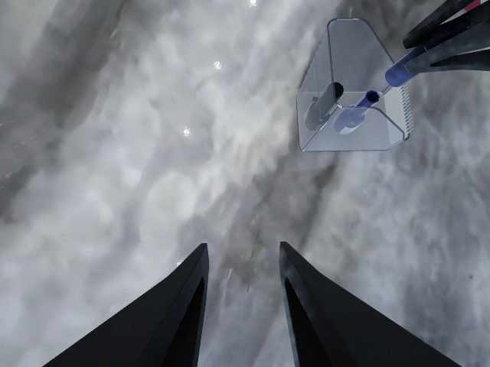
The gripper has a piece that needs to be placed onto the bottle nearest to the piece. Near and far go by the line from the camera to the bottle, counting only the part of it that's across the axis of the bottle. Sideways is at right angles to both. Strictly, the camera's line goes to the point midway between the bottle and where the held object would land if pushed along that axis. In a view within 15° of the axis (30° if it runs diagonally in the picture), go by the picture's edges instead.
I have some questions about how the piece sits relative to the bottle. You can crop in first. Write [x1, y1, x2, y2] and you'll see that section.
[350, 30, 450, 130]
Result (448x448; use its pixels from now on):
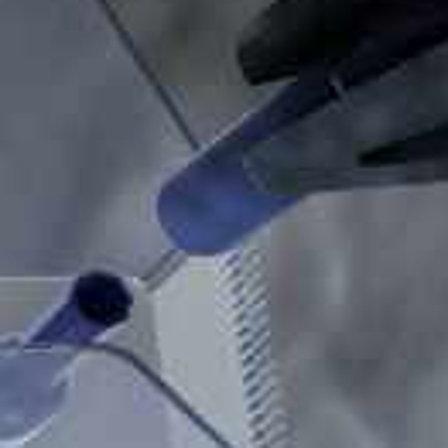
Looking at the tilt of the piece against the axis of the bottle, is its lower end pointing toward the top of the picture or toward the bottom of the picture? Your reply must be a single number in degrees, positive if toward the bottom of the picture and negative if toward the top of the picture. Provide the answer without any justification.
-6
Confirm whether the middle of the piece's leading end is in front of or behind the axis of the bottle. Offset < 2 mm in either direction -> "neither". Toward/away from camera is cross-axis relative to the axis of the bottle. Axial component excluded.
neither
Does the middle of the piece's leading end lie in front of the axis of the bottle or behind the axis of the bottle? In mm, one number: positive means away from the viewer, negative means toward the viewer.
1
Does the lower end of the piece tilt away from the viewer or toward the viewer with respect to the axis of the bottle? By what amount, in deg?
Toward, 1°
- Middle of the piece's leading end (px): [201, 211]
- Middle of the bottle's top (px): [101, 299]
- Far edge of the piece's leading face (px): [231, 181]
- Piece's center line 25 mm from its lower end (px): [300, 137]
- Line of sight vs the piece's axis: 47°
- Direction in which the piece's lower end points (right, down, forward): [-0.11, 0.10, 0.99]
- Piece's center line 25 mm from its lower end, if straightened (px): [287, 129]
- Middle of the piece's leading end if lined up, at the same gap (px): [192, 211]
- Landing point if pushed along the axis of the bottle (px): [108, 299]
